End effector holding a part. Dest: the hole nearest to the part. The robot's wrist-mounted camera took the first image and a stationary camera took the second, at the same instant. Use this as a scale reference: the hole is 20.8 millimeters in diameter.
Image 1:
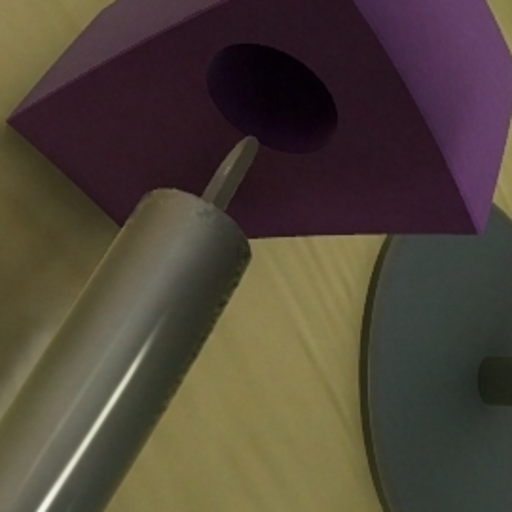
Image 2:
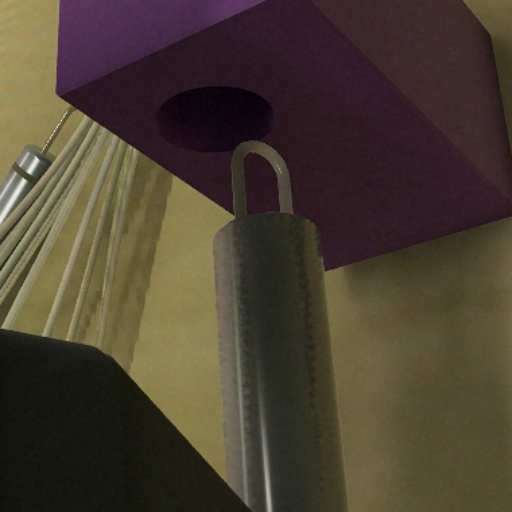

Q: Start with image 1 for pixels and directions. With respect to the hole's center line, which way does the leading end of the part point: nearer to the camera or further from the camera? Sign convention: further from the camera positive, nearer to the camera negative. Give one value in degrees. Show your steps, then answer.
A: Leading end at [247, 142]
50 mm back along its center line: [83, 417]
If it were straight, that would be at [77, 412]
The difference has a component of 0.8 px further from the camera
At about 1.15 px/mm, that's 0.8 / 1.15 = 0.7 mm
Its tail end leans asin(0.7 / 50) = 1° that way, so its leading end points nearer to the camera
=> -1
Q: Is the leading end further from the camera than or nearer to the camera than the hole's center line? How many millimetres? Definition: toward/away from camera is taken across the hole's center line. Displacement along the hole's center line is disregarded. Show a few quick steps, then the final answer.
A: Image 1: leading end at [247, 142], hole at [270, 101]
Image 2: leading end at [258, 142], hole at [214, 120]
Let g be the gap along the axis, d the offset away from image 1's camera, and s the offset to the right in image 1
s ≈ 0.2 mm
In image 1 it looks 7.5 mm out along the axis: 0.73 g + 0.68 d = 7.5
In image 2 it looks 7.5 mm across the axis (right is positive): 0.9 d + 0.43 s = 7.5
Solving: g = 2.6 mm, d = 8.2 mm
=> 8.2 mm further
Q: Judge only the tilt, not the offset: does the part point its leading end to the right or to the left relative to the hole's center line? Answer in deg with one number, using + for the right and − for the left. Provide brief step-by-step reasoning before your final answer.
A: Leading end at [247, 142]
50 mm back along its center line: [83, 417]
If it were straight, that would be at [77, 412]
The difference has a component of 7.1 px to the right
At about 7.77 px/mm, that's 7.1 / 7.77 = 0.9 mm
Its tail end leans asin(0.9 / 50) = 1° that way, so its leading end points to the left
=> -1
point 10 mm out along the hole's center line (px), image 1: [244, 144]
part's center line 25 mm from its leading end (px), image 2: [268, 272]
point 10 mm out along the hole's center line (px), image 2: [215, 170]
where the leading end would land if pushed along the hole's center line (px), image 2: [257, 129]
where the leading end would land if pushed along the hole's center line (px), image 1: [254, 131]
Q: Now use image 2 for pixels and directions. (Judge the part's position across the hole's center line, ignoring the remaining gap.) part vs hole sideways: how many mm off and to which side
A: 7.4 mm, right
